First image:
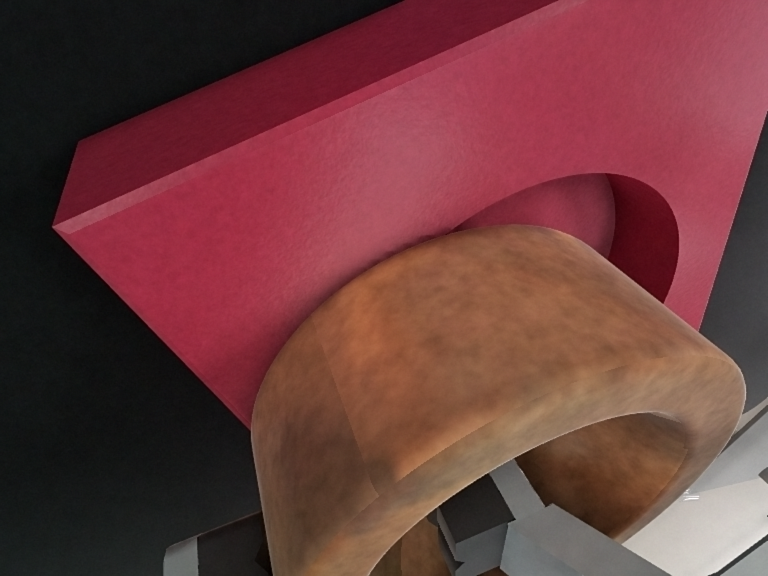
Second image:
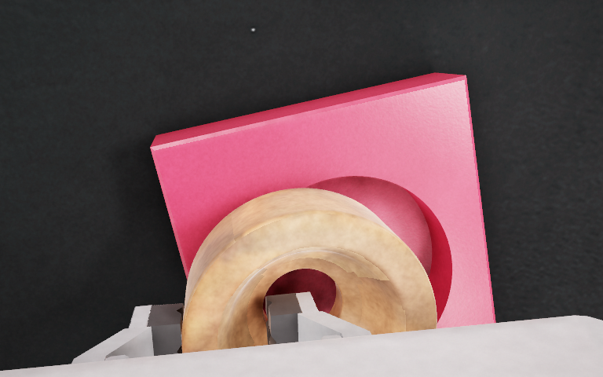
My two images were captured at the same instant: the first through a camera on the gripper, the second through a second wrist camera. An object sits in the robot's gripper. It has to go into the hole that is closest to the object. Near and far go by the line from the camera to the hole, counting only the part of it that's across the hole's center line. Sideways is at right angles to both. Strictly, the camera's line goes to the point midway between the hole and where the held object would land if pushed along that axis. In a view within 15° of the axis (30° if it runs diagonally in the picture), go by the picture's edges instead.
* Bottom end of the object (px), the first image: (445, 388)
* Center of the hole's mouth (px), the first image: (521, 348)
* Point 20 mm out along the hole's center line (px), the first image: (584, 423)
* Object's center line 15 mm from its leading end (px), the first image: (481, 449)
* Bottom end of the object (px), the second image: (298, 294)
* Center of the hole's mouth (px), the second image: (348, 283)
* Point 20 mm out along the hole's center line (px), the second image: (364, 308)
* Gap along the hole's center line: 0.8 mm
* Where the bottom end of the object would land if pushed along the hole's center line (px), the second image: (298, 293)
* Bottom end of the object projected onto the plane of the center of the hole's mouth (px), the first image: (443, 385)
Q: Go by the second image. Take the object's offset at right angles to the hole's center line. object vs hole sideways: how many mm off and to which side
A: 17.5 mm, left
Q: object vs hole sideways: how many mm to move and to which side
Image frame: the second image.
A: 17.5 mm, right
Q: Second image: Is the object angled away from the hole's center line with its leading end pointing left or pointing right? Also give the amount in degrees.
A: Right, 1°
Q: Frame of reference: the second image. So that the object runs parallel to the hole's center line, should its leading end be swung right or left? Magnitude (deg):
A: Left, 1°
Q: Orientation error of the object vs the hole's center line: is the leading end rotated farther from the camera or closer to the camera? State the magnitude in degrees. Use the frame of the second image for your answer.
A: Farther, 1°
